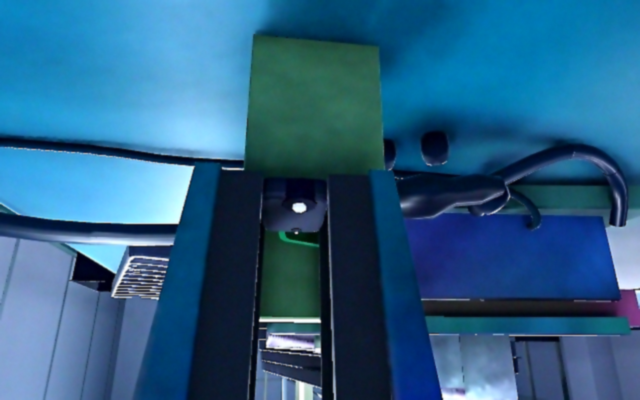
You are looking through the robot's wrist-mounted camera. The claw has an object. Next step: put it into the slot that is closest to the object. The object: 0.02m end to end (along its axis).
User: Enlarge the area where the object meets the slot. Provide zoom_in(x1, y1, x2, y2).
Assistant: zoom_in(220, 110, 410, 300)
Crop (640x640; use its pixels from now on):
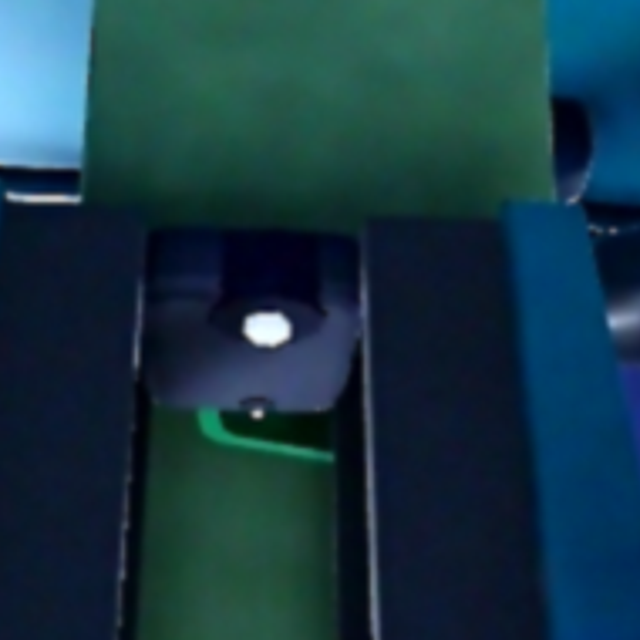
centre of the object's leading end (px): (242, 388)
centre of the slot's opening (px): (327, 407)
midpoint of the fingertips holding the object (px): (247, 335)
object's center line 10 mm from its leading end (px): (248, 327)
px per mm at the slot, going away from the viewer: 14.1
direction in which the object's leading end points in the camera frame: [-0.10, 0.42, 0.90]
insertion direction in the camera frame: [-0.13, 0.32, 0.94]
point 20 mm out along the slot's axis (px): (370, 317)
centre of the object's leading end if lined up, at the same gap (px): (332, 397)
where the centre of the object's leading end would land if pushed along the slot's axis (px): (239, 398)
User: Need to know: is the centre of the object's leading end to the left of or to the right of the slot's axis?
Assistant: left
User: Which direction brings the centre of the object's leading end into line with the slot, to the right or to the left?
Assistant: right
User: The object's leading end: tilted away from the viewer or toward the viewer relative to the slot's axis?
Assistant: toward
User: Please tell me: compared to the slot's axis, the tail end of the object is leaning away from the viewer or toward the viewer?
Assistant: away
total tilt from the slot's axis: 7°
